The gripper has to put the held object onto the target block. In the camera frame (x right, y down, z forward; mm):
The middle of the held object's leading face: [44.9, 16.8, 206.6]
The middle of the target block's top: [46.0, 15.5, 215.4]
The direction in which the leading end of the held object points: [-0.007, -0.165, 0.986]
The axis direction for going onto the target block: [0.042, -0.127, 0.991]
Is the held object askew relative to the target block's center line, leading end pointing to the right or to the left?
left
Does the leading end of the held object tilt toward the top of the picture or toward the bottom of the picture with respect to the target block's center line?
up
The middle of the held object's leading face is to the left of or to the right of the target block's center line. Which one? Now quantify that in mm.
left, 0.7 mm
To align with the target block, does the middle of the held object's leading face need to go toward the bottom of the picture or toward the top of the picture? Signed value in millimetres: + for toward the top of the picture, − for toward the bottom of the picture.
0.2
